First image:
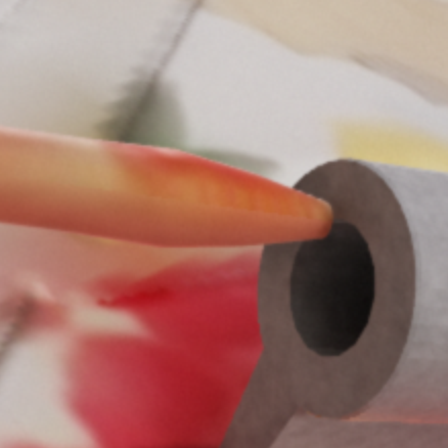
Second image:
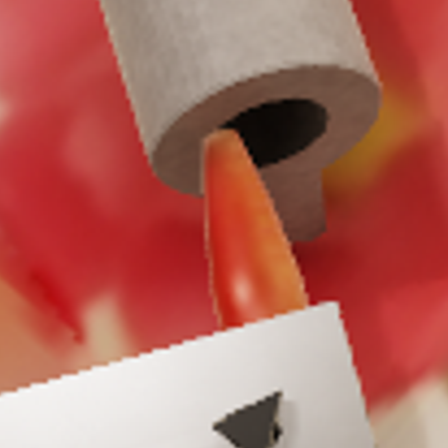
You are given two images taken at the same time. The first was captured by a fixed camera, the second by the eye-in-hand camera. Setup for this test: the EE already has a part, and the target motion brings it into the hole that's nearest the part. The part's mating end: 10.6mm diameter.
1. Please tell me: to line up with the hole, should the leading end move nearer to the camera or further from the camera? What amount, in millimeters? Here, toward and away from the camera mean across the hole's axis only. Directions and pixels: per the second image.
further, 5 mm
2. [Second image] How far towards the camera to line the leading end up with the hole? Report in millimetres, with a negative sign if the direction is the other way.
-5
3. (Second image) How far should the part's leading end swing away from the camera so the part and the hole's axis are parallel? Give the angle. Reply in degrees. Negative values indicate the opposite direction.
2
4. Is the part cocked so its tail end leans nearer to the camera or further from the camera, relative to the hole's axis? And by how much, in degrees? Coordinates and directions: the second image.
further, 2°
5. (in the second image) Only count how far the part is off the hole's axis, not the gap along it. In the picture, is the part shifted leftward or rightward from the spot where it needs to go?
It's shifted leftward.
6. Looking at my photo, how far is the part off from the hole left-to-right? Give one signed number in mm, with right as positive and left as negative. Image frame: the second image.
-6 mm
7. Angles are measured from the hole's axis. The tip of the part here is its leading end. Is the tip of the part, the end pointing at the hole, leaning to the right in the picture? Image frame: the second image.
Yes
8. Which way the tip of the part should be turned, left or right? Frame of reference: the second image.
It should be turned to the left.
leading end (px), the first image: x=322, y=219
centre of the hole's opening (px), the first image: x=330, y=287
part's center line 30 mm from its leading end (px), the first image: x=82, y=186
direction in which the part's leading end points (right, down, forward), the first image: [0.89, 0.14, 0.44]
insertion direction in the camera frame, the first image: [0.86, 0.12, 0.50]
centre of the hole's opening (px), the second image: x=267, y=135
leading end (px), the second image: x=220, y=139
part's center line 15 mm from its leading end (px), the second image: x=248, y=251
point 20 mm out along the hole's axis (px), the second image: x=315, y=277
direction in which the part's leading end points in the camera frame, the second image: [-0.22, -0.94, 0.27]
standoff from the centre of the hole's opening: 1 mm
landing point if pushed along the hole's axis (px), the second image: x=217, y=130
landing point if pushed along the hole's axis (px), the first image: x=330, y=221
